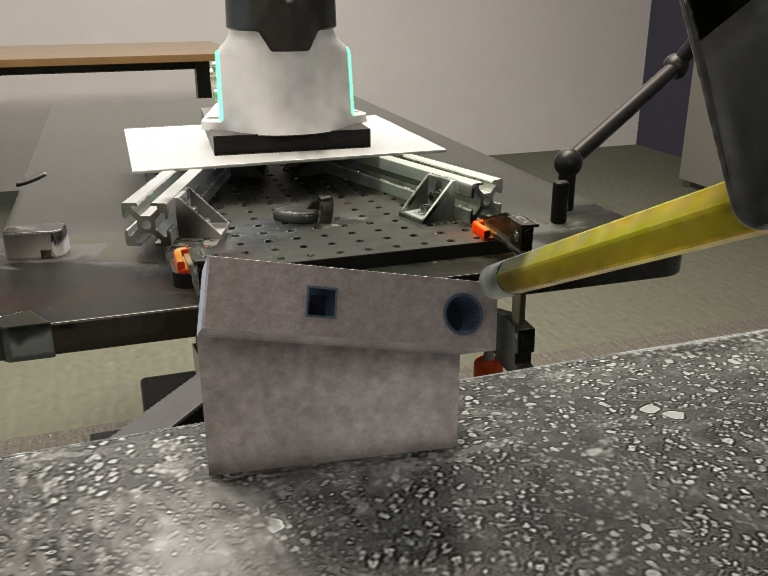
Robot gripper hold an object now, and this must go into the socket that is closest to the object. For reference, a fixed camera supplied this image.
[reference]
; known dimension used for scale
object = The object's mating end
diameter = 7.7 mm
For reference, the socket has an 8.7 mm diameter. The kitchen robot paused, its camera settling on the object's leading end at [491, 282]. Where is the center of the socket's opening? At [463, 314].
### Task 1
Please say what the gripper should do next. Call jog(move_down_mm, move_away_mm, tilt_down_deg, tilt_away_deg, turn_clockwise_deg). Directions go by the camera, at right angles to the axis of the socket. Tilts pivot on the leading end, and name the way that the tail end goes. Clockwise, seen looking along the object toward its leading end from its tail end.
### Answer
jog(5.1, -2.2, -1, 2, 0)
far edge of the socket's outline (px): [479, 309]
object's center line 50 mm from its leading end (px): [604, 248]
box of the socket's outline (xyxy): [446, 295, 480, 332]
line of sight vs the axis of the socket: 22°
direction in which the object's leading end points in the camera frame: [-0.24, 0.10, 0.97]
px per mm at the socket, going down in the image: 4.2
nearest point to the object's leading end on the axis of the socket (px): [489, 307]
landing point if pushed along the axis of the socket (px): [465, 291]
